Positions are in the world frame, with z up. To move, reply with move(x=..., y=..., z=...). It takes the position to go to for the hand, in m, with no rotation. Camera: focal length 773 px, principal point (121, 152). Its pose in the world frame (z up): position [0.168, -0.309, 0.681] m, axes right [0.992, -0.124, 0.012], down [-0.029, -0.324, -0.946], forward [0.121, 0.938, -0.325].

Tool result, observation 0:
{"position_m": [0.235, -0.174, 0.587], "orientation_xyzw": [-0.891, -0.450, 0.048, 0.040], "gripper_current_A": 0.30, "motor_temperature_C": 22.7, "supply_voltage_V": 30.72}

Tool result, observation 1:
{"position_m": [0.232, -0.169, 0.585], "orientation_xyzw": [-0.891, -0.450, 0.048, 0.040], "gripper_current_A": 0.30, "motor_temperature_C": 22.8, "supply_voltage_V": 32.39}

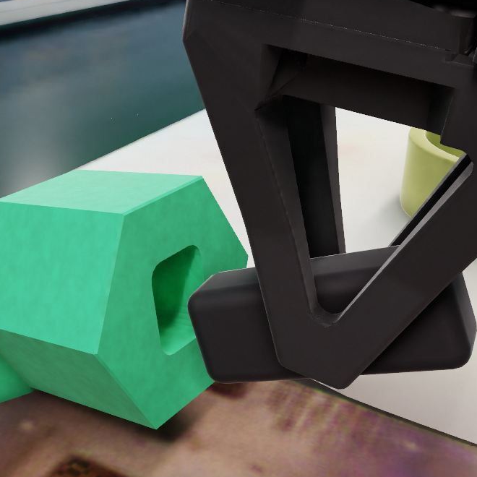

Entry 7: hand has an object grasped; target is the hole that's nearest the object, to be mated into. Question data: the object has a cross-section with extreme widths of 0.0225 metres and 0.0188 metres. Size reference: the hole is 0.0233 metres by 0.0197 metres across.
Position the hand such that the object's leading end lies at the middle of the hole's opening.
move(x=0.227, y=-0.162, z=0.589)

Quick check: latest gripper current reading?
0.30 A

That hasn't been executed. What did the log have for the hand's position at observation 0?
[0.235, -0.174, 0.587]
